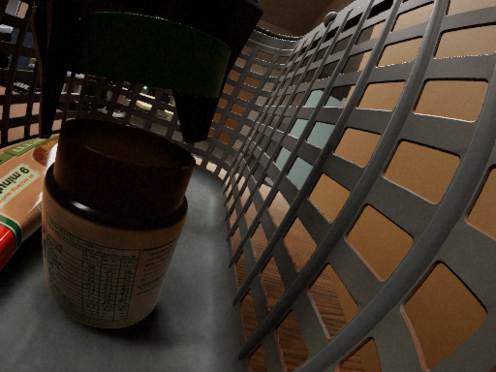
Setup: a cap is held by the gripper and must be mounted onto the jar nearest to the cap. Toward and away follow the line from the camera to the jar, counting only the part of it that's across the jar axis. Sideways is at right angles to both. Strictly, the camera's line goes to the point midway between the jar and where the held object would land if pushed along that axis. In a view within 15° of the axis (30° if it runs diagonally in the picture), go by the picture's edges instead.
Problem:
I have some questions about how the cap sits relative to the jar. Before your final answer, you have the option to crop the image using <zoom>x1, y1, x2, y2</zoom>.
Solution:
<zoom>50, 0, 290, 240</zoom>
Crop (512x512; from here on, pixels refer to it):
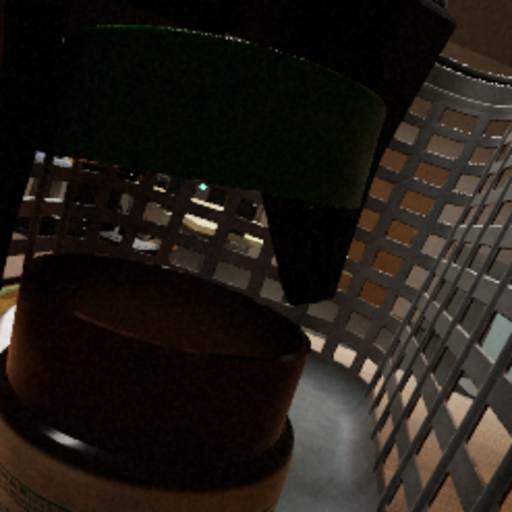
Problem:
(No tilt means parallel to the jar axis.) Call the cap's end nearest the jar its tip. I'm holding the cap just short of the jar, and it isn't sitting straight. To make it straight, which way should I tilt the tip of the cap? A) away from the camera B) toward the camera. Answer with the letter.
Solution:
B
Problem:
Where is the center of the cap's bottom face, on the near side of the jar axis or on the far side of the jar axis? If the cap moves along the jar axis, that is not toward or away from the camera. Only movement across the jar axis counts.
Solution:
Far side
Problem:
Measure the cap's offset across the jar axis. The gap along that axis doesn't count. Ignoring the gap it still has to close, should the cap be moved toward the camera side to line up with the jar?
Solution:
Yes
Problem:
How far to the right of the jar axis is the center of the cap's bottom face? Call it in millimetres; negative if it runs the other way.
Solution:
-2.9
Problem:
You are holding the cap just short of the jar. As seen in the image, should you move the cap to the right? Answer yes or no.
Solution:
Yes
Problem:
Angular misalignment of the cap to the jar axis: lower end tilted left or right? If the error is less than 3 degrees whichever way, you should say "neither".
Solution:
Right
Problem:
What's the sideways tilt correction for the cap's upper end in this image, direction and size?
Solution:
Right, 7°
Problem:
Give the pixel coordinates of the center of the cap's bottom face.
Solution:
(197, 171)
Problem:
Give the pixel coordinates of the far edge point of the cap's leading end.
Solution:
(200, 166)
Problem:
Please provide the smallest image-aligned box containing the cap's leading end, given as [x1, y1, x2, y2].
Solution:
[33, 147, 358, 210]
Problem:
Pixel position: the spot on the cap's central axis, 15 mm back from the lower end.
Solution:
(217, 97)
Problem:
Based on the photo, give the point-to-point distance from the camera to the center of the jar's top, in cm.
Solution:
10.4 cm
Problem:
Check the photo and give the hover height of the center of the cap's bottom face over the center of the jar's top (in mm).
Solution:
24.3
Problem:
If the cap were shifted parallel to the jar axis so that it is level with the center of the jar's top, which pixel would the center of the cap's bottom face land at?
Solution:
(158, 286)
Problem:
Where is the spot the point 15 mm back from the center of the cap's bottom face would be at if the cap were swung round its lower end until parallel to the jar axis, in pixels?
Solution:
(227, 100)
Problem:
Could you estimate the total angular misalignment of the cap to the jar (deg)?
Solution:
8
